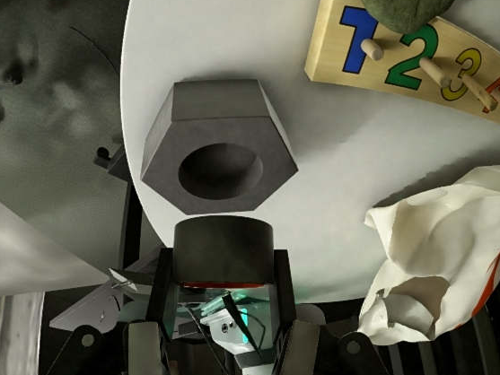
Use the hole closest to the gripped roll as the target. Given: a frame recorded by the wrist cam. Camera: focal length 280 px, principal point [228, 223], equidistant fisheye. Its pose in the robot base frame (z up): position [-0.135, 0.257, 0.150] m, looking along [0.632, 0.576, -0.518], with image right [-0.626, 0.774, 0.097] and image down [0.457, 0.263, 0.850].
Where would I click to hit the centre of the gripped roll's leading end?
[223, 229]
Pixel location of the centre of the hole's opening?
[220, 174]
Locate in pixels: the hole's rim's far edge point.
[223, 199]
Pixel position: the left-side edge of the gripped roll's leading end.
[175, 229]
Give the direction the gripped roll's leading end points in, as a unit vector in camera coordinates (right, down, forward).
[0.01, -0.96, 0.29]
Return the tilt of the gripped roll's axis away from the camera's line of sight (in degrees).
75 deg
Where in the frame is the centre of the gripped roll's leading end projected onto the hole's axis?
[226, 231]
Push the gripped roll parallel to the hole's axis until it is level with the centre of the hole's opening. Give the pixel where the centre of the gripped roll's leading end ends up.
[217, 172]
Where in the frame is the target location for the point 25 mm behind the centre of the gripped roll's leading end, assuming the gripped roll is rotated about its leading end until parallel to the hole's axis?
[229, 280]
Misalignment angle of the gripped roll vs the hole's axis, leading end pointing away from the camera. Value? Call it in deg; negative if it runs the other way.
-15
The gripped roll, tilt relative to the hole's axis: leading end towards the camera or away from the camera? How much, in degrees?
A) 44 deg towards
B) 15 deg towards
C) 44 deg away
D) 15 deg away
B
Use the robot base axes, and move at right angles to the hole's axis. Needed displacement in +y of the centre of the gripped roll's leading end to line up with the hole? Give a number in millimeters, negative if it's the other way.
+2.5
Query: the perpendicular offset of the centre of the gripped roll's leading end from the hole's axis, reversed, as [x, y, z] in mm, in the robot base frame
[0.7, 2.5, 0.0]
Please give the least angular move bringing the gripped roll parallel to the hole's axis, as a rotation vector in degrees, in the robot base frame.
[4, -15, 0]
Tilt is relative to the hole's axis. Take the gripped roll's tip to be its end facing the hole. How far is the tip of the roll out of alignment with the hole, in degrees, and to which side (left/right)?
7 degrees, right
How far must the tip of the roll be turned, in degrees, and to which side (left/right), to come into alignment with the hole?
7 degrees, left
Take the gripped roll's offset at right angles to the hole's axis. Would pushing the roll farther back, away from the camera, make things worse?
No
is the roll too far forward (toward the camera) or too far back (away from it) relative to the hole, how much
too far forward, 2.2 mm
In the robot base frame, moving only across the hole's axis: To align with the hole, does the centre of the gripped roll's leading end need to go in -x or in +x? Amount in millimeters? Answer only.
+x, 0.7 mm
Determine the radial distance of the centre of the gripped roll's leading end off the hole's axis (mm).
2.6 mm
